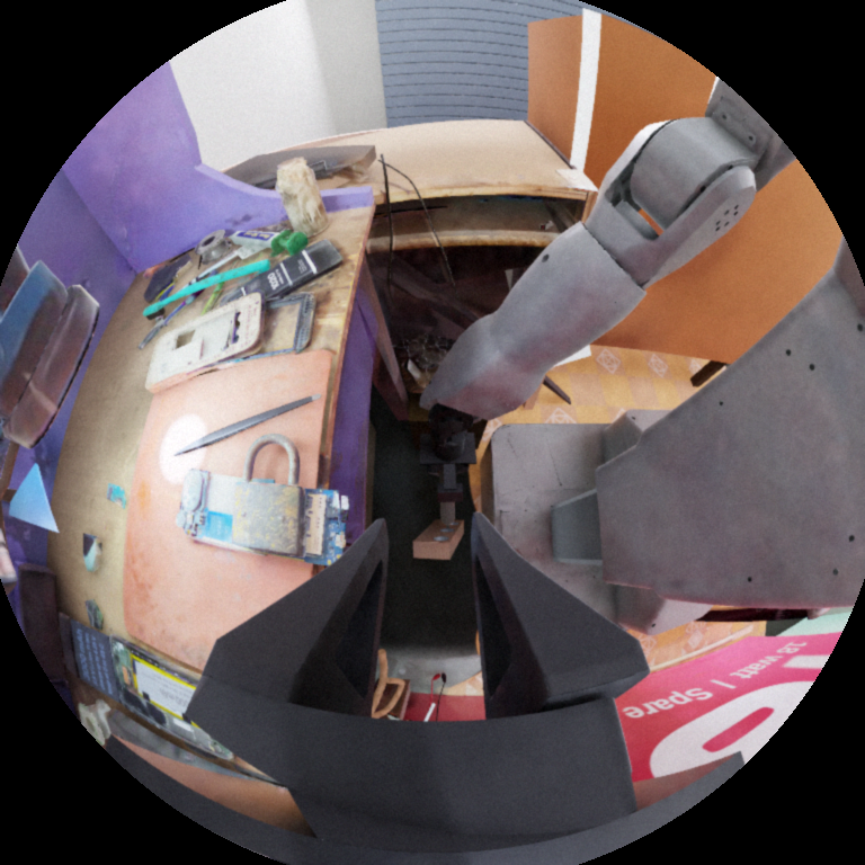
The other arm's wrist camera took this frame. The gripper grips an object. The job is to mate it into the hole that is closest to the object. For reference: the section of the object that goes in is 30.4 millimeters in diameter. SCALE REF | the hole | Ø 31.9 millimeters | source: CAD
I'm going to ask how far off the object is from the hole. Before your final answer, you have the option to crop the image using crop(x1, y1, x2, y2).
crop(390, 460, 510, 580)
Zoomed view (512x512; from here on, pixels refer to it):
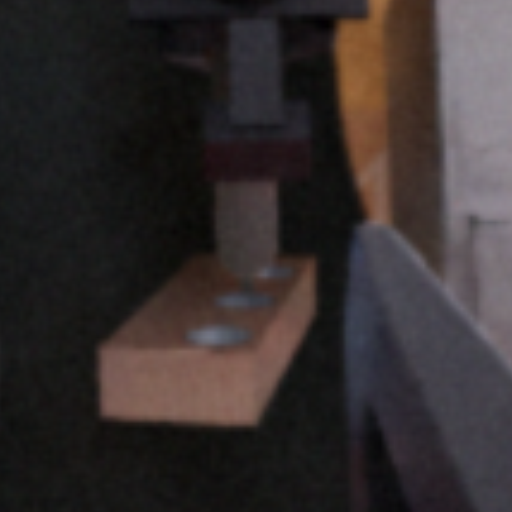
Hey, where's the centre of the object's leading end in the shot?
(247, 292)
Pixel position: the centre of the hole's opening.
(245, 300)
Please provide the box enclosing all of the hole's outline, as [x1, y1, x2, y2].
[216, 293, 273, 307]
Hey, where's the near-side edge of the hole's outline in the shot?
(245, 307)
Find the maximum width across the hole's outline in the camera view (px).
58 px
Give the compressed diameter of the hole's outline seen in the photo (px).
14 px
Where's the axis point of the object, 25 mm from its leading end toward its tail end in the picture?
(246, 253)
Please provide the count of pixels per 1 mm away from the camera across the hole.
0.4
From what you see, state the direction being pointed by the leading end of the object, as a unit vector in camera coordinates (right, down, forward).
[0.04, 0.96, 0.27]
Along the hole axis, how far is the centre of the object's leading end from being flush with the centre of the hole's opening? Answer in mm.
Unclear at this size: roughly 0 to 50 mm. A closer look would help.
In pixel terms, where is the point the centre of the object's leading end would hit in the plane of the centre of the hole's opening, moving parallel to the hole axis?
(247, 301)
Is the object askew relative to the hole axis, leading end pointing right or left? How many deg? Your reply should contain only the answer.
0°
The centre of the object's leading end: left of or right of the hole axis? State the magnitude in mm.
Unclear from this view: probably between 7 mm left and 5 mm right. I'd look again from closer, or from another side.
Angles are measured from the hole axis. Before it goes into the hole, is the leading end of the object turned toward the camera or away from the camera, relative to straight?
away
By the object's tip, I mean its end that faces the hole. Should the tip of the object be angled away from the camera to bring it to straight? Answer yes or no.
no
